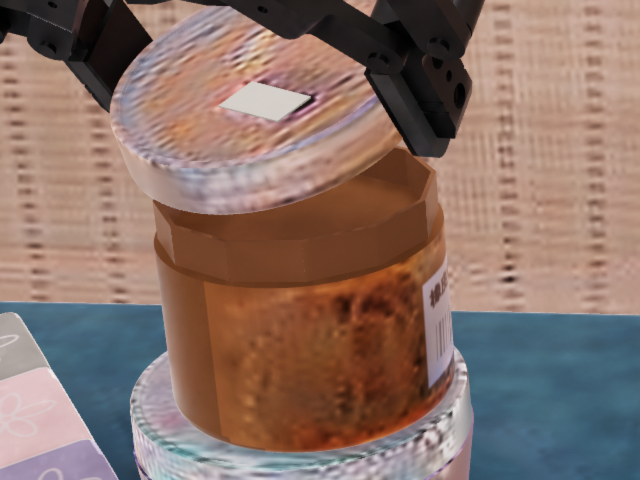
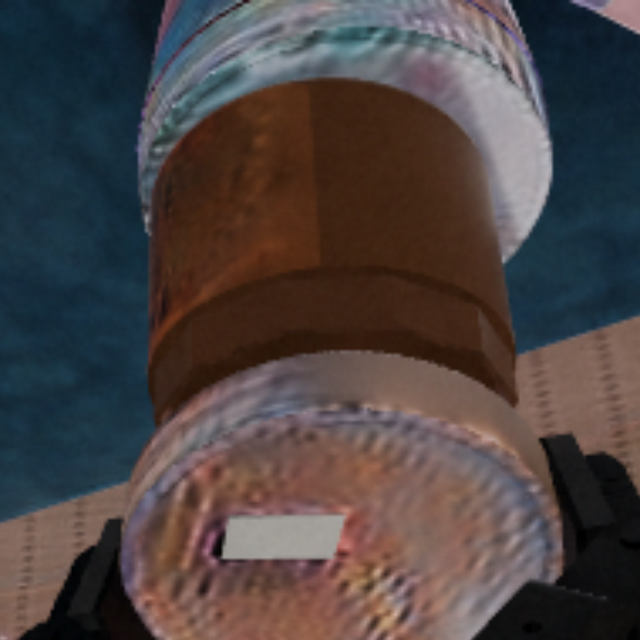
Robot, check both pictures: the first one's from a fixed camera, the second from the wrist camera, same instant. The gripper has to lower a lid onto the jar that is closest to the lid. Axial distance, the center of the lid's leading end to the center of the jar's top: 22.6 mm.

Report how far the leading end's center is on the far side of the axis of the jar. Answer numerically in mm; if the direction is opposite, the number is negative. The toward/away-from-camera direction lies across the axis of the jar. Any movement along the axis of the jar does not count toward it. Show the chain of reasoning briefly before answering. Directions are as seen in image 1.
Image 1: leading end at [277, 112], jar at [294, 186]
Image 2: leading end at [338, 521], jar at [334, 433]
Let g be the gap along the axis, d the offset away from image 1's camera, and s the offset to the right in image 1
s ≈ -2.5 mm
In image 1 it looks 19.7 mm out along the axis: 0.93 g + 0.37 d = 19.7
In image 2 it looks -0.5 mm across the axis (right is positive): 0.66 d - 0.75 s = -0.5
Solving: g = 22.6 mm, d = -3.6 mm
Final answer: -3.6
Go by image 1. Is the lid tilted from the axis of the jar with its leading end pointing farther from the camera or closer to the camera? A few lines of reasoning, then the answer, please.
If it were straight, the lid would be seen about 71° from end-on
It's seen about 57° from end-on
Its back end leans 71 - 57 = 14° closer to the camera, so its leading end points farther from the camera
Final answer: Farther
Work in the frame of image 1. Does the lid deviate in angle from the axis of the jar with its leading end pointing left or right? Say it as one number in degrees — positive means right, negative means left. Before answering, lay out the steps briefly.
Leading end at [277, 112]
10 mm back along its center line: [266, 81]
If it were straight, that would be at [273, 76]
The difference has a component of 7.9 px left
At about 3.85 px/mm, that's 7.9 / 3.85 = 2.1 mm
Its back end leans asin(2.1 / 10) = 12° that way, so its leading end points right
Final answer: 12
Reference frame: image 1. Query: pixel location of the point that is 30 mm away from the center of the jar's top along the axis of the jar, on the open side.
[284, 80]
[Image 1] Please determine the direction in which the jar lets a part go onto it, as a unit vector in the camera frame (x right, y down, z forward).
[0.09, 0.91, 0.40]
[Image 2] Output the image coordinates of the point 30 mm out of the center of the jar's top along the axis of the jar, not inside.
[343, 564]
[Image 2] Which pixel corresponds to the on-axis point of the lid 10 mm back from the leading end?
[340, 559]
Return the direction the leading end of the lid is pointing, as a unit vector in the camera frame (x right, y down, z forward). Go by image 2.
[-0.01, -0.74, 0.67]
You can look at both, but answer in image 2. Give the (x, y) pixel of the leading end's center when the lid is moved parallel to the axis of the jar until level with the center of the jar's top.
[331, 423]
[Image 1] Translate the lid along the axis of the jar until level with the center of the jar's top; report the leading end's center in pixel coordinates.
[285, 191]
